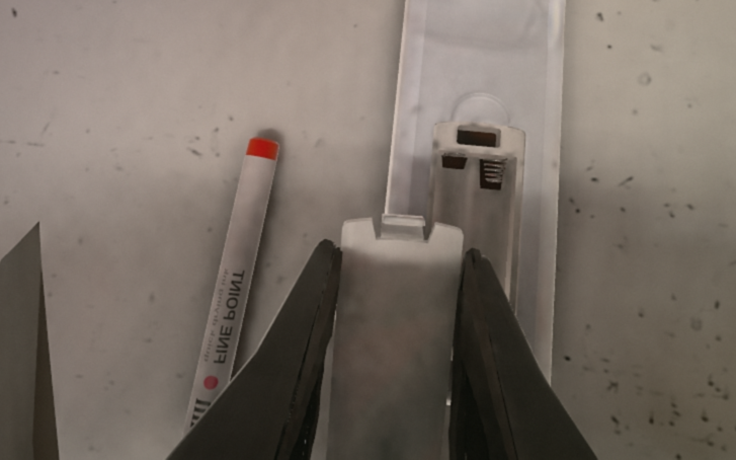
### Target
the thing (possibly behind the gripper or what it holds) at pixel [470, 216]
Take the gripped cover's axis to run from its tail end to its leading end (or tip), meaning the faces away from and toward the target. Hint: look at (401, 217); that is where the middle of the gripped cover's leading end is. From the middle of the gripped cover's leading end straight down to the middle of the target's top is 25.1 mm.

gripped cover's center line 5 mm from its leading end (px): (402, 224)
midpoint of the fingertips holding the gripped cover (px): (398, 269)
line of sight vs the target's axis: 7 deg
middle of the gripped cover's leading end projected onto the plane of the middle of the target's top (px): (402, 217)
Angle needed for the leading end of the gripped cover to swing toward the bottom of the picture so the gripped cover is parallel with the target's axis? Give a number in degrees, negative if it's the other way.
16
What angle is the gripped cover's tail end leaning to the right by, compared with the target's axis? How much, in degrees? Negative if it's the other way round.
2
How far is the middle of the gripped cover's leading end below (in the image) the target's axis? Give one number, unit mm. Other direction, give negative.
0
